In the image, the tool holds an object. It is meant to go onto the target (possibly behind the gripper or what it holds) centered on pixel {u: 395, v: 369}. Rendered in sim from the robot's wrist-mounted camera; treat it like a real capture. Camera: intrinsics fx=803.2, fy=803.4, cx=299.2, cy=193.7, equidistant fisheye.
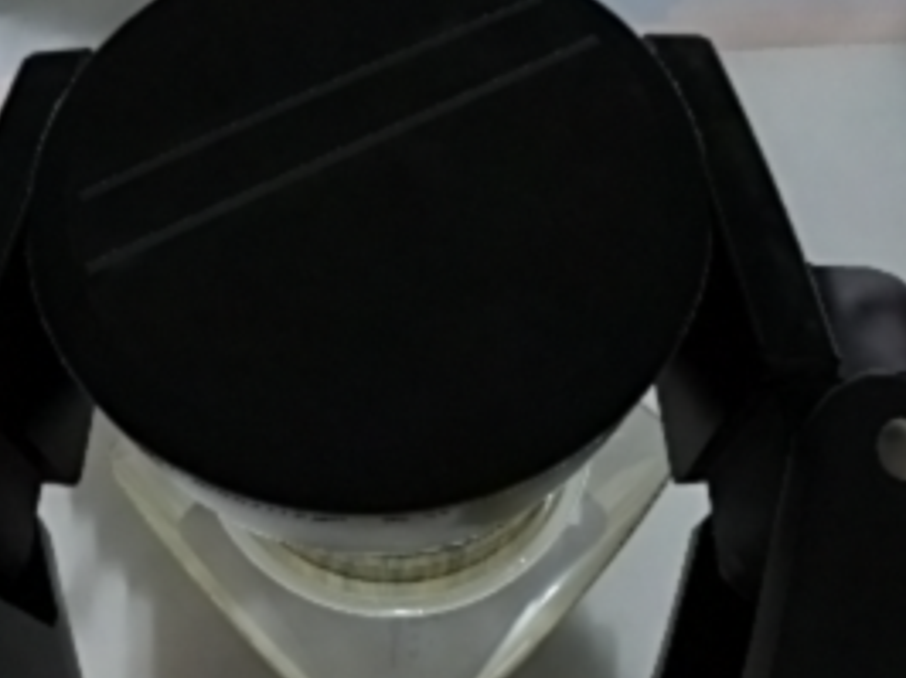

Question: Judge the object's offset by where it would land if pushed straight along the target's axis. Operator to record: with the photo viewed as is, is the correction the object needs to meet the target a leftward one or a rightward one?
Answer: Rightward

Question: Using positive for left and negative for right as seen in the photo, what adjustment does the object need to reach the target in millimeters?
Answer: -2 mm

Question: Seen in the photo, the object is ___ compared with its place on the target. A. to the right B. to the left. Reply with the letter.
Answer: B

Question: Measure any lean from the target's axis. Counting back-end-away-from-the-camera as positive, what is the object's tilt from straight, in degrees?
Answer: -3 degrees
